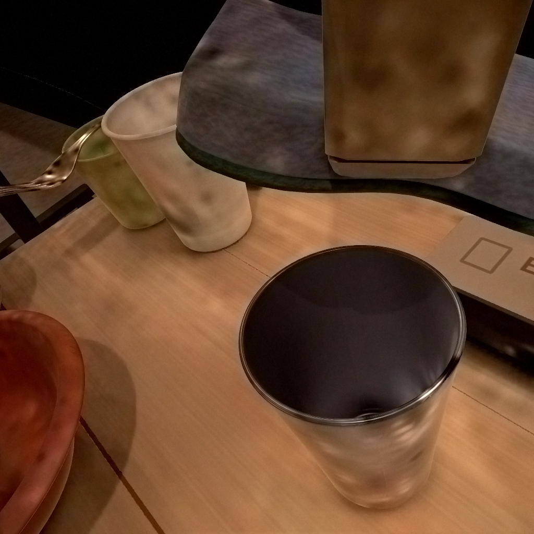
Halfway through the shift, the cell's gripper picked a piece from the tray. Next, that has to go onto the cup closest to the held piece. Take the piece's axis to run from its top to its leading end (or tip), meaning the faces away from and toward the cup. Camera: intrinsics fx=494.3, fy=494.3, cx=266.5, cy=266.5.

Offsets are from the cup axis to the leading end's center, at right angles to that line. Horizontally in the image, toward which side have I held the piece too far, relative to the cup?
The right.
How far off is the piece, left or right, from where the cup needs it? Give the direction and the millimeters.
20.1 mm right
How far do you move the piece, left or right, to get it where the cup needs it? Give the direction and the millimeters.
20.1 mm left
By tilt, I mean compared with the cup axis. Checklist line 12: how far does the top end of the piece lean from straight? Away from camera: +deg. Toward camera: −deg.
-1.9°
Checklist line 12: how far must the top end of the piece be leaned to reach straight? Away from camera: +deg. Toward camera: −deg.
1.9°
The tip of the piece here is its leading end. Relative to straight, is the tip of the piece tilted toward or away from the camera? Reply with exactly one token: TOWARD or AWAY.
AWAY
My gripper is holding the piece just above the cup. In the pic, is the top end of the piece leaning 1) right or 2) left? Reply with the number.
1
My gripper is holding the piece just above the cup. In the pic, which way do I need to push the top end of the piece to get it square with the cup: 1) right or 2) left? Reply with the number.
2
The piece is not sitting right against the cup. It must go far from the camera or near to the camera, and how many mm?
Near to the camera, by 27.2 mm.
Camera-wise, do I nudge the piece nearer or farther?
nearer
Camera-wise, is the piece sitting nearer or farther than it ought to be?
farther
